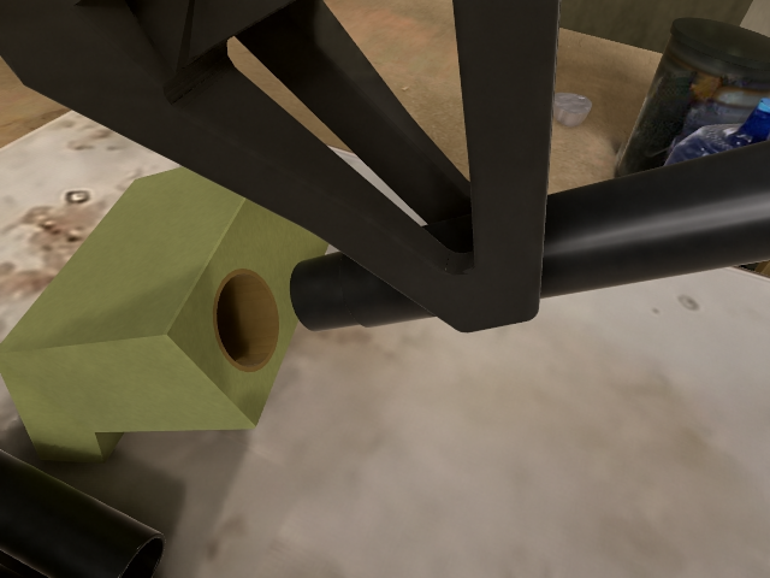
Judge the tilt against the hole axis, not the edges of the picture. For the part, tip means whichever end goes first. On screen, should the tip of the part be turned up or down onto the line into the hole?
up

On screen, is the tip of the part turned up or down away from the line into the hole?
down

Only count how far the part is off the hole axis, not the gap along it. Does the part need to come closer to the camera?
Yes.

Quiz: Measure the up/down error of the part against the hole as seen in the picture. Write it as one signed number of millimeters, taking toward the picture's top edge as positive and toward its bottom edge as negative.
+3.5 mm

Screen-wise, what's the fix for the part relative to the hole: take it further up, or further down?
Take it further down on the screen.

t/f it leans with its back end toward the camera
true
